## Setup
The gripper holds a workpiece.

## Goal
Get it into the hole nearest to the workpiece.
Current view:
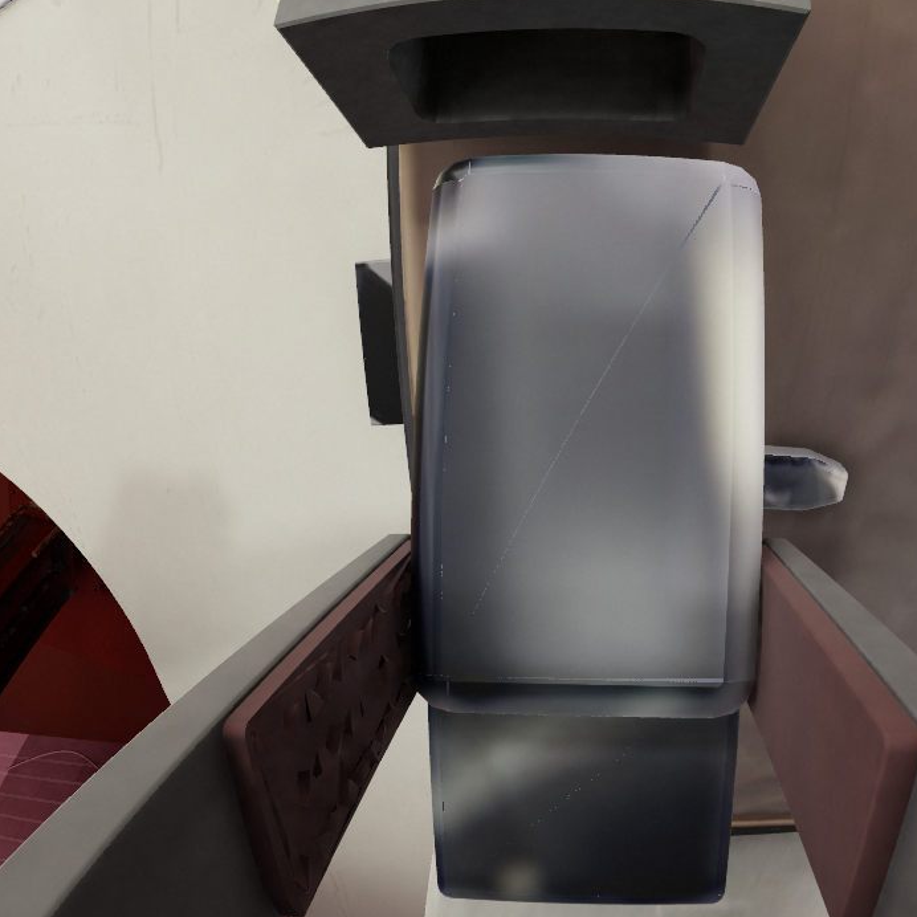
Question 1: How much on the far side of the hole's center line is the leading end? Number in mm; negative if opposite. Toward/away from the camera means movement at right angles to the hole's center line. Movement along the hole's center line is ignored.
0

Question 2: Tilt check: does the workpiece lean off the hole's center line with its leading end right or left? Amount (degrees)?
1° right

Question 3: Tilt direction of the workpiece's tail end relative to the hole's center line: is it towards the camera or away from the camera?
towards

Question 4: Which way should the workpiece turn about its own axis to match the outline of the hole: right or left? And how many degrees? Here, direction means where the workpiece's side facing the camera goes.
1° right

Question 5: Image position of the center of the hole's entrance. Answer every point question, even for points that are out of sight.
[548, 78]

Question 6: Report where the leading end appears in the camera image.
[597, 187]

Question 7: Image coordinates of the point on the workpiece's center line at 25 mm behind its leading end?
[592, 339]

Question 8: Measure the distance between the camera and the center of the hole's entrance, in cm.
11.7 cm

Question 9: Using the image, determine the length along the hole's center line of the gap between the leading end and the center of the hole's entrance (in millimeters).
20

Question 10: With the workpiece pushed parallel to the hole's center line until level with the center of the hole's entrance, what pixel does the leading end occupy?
[601, 80]

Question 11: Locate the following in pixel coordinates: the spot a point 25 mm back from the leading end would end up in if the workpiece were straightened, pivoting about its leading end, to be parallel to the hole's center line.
[593, 344]
